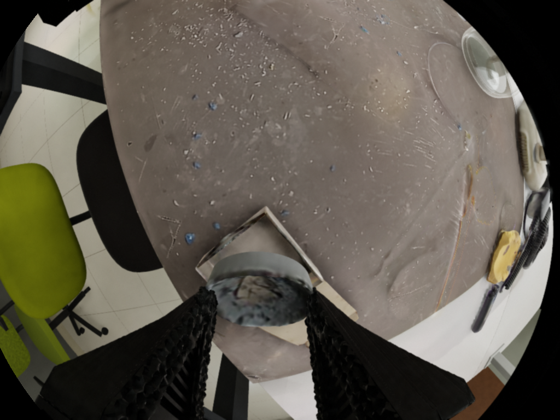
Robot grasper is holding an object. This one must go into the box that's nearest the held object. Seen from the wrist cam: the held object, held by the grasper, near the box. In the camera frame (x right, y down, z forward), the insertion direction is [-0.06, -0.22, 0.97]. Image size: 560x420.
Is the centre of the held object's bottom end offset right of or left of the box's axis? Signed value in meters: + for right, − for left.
0.0000
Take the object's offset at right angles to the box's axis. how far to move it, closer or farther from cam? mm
farther, 3.1 mm
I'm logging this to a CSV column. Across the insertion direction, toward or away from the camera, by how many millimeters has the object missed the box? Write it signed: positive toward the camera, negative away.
3.1
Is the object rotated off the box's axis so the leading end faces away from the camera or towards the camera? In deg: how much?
22.4° towards
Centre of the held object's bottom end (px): [259, 283]
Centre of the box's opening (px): [260, 277]
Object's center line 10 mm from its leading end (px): [259, 301]
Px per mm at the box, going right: 1.8
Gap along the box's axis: 0.0112 m
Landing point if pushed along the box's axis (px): [260, 273]
